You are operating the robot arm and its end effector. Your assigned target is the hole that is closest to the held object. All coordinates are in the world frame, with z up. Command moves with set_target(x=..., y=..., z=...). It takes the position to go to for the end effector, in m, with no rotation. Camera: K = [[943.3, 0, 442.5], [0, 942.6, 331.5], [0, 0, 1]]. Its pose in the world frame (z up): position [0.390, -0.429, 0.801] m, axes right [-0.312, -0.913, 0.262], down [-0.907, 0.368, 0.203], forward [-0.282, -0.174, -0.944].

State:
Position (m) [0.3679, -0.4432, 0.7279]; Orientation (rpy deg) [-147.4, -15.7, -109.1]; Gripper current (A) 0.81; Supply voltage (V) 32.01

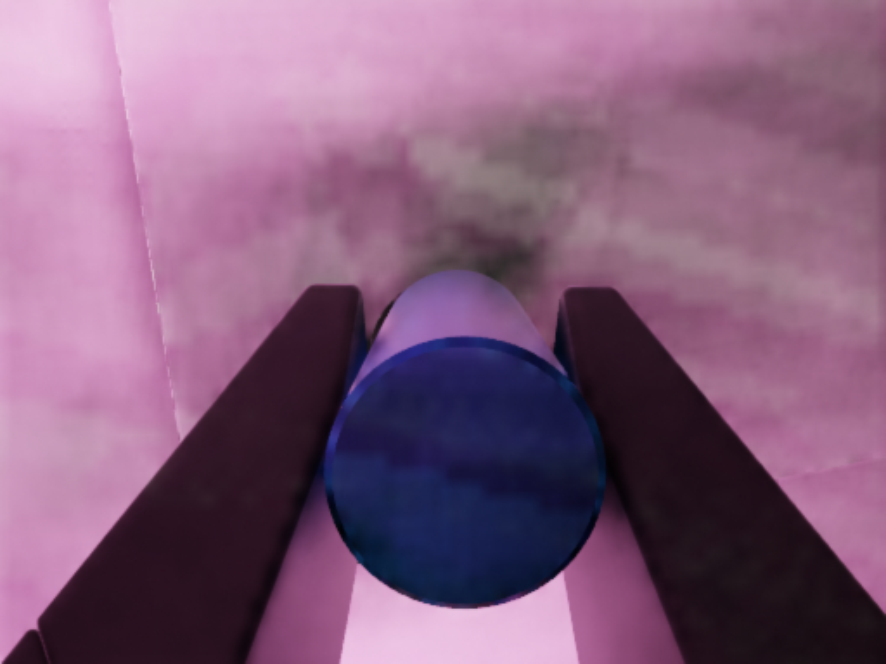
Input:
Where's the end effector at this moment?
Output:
[0.3679, -0.4432, 0.7279]
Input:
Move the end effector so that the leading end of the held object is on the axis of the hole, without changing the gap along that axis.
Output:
set_target(x=0.3654, y=-0.4428, z=0.7279)
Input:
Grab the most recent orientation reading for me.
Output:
[-147.4, -15.7, -109.1]
